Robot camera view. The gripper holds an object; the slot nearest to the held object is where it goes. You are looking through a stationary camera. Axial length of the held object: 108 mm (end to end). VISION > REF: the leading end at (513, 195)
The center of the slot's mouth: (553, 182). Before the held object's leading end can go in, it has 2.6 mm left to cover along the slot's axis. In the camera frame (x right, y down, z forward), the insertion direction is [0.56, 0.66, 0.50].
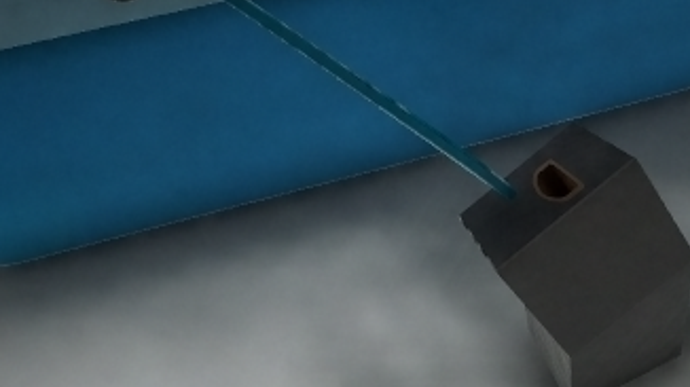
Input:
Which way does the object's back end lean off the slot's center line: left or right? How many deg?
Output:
Left, 19 degrees

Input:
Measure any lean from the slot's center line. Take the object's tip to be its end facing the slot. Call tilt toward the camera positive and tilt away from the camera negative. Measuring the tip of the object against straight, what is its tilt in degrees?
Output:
+8°

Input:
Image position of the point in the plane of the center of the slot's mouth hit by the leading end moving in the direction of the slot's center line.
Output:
(520, 203)
